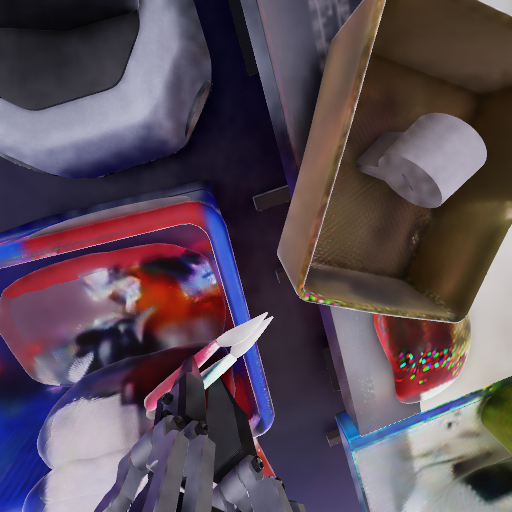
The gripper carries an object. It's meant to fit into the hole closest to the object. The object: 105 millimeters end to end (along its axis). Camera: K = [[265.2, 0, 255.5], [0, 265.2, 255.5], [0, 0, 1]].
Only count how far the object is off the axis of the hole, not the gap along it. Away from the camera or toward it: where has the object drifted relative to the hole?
Away from it
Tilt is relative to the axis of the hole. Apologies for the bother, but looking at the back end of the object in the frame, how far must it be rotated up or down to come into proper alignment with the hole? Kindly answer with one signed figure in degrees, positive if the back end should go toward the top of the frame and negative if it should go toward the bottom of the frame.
-4°
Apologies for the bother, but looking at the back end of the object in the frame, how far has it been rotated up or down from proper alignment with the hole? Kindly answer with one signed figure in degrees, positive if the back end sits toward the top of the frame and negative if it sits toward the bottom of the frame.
+4°
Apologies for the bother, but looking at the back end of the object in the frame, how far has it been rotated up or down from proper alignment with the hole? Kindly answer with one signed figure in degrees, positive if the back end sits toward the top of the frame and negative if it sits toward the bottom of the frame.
+4°
